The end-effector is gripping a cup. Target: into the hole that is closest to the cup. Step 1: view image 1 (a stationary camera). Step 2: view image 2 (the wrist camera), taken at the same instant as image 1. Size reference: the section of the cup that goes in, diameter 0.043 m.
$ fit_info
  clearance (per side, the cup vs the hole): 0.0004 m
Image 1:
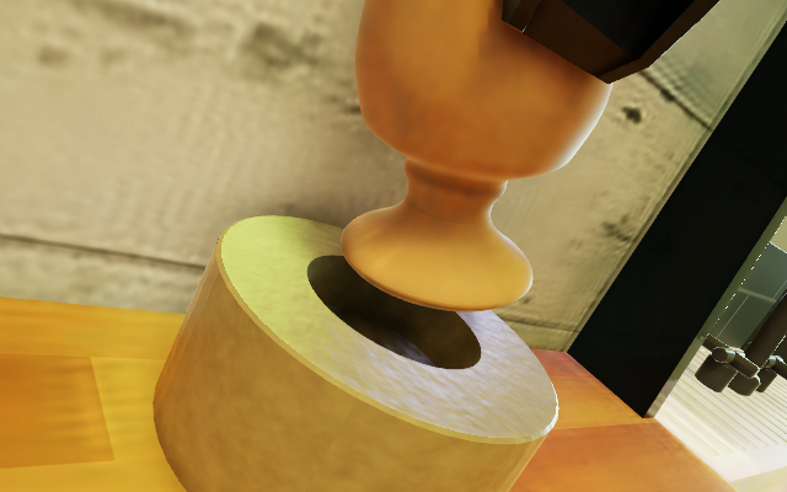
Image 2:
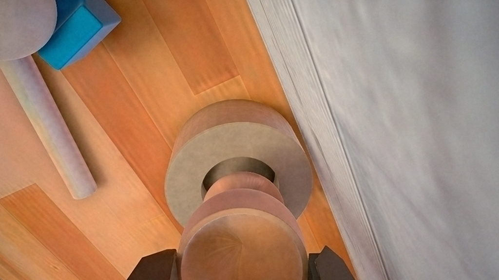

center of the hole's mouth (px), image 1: (396, 306)
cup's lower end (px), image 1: (434, 262)
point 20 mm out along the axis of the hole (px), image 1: (437, 231)
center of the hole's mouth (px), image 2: (240, 190)
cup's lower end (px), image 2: (243, 210)
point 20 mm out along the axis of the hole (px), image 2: (243, 214)
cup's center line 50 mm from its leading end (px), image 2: (242, 260)
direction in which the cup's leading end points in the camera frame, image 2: [-0.01, -0.15, 0.99]
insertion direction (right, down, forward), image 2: [-0.09, -0.44, 0.89]
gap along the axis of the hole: 13.1 mm
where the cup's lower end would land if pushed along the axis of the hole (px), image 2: (241, 195)
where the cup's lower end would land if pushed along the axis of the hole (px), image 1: (407, 310)
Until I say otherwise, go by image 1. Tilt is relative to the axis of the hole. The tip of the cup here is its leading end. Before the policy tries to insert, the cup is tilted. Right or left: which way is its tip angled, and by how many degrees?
Right, 14 degrees
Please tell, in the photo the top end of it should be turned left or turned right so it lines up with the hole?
right
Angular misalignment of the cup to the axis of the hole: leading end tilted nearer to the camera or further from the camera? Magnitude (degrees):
further, 12°
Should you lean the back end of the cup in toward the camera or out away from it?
away
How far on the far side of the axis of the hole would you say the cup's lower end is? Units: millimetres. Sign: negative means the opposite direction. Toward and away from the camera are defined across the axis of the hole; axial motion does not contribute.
1.9
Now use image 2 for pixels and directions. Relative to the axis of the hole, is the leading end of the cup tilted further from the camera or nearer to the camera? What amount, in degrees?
further, 18°
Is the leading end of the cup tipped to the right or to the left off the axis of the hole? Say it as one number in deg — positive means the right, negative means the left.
3
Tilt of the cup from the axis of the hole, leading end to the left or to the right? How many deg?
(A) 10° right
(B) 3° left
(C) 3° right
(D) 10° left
C
